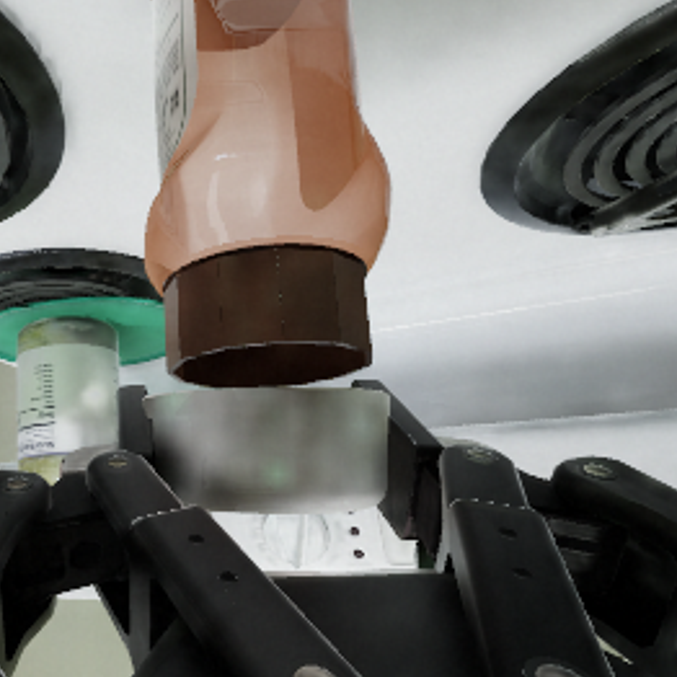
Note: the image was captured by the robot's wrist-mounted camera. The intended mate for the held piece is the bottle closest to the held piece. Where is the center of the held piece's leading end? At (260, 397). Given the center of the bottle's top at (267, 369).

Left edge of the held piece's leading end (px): (143, 399)
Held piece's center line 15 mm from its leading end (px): (262, 463)

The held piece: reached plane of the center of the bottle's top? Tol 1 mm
No
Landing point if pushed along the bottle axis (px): (258, 364)

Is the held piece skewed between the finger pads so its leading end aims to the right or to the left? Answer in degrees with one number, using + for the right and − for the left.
1

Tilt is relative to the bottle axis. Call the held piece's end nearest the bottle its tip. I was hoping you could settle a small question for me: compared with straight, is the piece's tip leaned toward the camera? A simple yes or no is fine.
Yes

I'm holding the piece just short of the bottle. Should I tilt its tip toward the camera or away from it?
Away from the camera.

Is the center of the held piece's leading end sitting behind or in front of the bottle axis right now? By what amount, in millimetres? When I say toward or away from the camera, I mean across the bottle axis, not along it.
Hard to tell from this view: somewhere between 9.0 mm in front and 3.0 mm behind. I'd look again from closer, or from another side.

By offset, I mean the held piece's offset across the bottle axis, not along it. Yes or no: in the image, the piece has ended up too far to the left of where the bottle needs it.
Yes

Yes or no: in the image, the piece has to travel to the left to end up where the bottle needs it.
No
